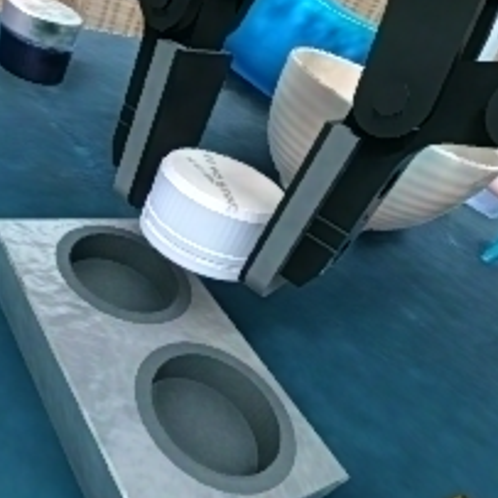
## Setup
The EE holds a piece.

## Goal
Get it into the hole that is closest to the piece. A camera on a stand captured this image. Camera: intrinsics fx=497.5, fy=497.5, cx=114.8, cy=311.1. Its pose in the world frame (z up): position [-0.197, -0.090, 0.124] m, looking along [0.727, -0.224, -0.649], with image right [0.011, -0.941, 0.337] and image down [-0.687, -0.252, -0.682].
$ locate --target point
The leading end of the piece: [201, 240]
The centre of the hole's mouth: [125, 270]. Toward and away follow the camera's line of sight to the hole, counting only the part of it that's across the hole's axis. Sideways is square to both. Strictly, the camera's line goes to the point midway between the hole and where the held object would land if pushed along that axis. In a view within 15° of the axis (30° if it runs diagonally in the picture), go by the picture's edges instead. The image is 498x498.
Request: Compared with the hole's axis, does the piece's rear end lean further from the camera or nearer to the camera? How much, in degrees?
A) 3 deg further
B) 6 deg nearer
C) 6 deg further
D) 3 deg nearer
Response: A

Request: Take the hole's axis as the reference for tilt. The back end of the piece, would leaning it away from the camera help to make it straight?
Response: No

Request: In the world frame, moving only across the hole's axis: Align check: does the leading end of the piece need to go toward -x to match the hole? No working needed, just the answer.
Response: no

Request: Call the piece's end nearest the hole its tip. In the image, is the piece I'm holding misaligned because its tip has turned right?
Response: Yes

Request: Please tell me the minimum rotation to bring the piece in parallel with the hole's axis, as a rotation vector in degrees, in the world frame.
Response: [3, -4, 0]

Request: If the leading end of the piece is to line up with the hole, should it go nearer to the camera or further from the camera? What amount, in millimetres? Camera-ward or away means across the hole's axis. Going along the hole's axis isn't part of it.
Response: 4.6 mm further
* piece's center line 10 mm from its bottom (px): [217, 206]
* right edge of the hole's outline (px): [177, 297]
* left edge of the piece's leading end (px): [142, 214]
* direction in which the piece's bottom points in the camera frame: [-0.29, 0.74, 0.60]
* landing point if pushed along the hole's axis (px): [165, 302]
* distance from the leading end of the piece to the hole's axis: 15.0 mm
